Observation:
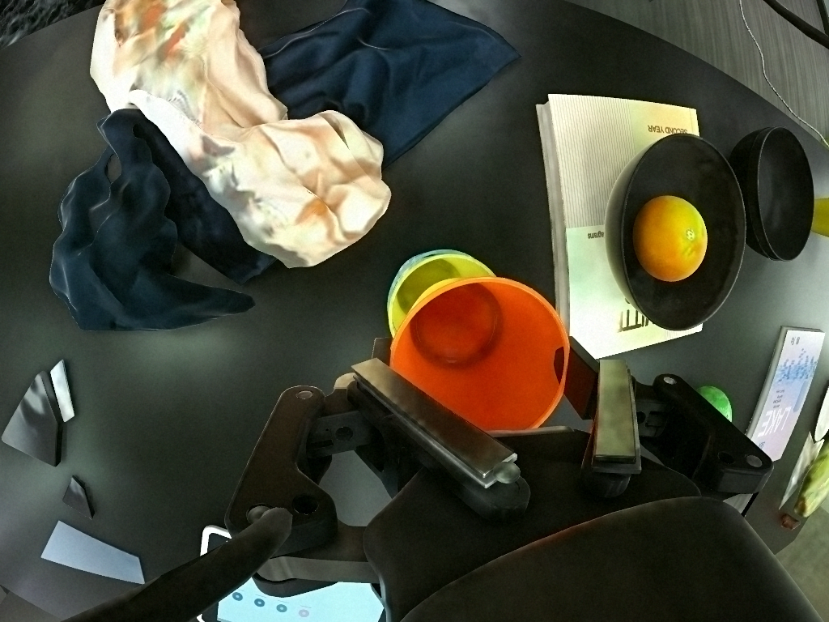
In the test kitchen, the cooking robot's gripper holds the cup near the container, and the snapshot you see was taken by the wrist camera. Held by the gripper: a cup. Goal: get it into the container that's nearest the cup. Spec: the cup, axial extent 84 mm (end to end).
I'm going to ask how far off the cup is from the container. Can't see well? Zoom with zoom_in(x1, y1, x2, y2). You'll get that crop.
zoom_in(320, 180, 570, 430)
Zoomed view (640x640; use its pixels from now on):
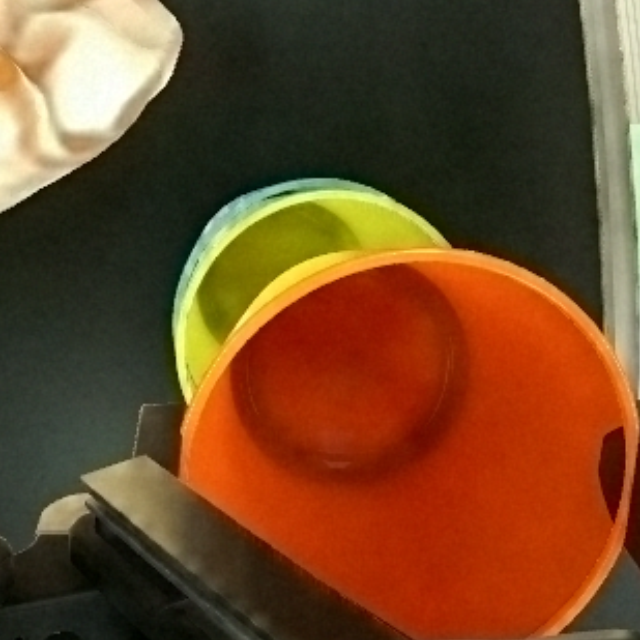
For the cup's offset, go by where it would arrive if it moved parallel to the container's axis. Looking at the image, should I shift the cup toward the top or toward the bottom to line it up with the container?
Shift it toward the top of the image.
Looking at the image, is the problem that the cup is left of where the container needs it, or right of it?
It's right of it.
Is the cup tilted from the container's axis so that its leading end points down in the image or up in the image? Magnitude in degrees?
Down, 2°
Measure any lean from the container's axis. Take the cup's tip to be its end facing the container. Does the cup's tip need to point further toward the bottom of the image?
No
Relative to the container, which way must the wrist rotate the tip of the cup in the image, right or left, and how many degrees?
Left, 5 degrees
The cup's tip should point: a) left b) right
a
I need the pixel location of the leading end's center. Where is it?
(348, 367)
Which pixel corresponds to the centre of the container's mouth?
(332, 346)
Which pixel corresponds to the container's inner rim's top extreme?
(335, 197)
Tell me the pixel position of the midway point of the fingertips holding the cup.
(392, 434)
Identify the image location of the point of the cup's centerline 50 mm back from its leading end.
(383, 429)
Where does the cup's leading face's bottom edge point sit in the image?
(345, 469)
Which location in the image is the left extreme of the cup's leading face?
(240, 368)
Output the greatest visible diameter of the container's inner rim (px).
294 px
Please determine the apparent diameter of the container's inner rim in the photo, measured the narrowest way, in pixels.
276 px
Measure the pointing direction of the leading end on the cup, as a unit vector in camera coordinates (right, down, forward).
[-0.03, -0.20, 0.98]
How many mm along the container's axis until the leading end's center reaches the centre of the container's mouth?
9 mm
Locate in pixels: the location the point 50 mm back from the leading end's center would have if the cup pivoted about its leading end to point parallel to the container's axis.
(404, 438)
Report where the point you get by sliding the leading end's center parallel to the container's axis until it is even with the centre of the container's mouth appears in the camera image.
(340, 356)
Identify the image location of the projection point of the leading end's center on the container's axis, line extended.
(340, 355)
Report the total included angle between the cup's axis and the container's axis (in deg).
6°
